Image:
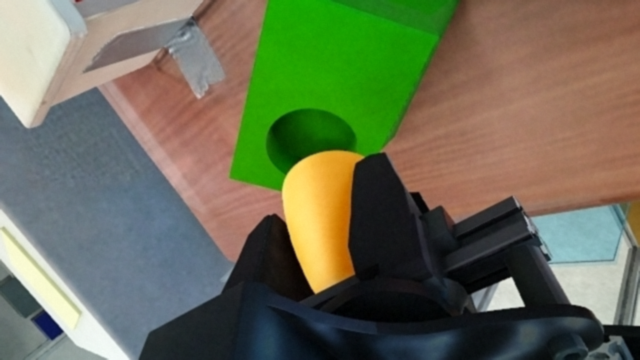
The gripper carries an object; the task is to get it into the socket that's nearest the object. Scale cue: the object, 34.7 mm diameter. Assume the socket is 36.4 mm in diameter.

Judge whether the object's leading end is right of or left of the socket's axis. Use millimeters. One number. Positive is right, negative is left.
8.9
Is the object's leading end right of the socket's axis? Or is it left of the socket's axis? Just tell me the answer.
Right
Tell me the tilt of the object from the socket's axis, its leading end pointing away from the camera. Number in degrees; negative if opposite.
0
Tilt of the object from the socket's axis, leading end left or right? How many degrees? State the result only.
Left, 6°
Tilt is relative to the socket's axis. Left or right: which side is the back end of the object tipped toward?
Right
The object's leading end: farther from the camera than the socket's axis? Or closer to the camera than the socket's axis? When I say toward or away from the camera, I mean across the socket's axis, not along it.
Closer
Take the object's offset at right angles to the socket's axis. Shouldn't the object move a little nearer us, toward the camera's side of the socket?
No
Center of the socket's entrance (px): (311, 147)
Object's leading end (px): (333, 189)
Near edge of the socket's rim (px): (313, 108)
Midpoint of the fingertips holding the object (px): (331, 206)
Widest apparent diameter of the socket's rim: 92 px
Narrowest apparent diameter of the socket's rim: 73 px
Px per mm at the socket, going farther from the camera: 2.0
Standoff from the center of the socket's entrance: 27.6 mm
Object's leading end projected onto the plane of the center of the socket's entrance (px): (335, 140)
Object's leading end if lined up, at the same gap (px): (307, 196)
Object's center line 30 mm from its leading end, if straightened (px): (331, 259)
